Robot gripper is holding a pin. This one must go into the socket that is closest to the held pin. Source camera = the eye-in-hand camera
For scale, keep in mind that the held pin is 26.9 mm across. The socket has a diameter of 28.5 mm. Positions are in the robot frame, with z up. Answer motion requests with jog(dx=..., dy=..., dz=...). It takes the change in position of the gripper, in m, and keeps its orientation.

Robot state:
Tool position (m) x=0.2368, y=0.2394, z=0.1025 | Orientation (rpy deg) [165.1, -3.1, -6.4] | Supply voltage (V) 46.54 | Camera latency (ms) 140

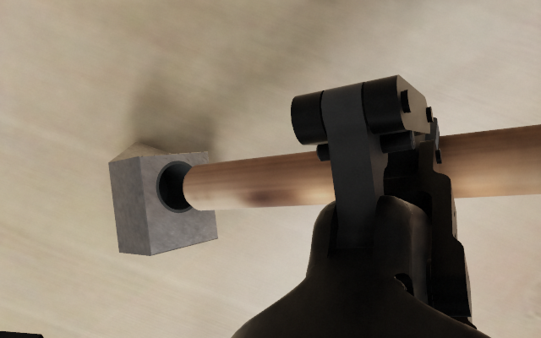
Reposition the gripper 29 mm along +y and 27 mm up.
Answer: jog(dx=0.0000, dy=0.0290, dz=0.0270)
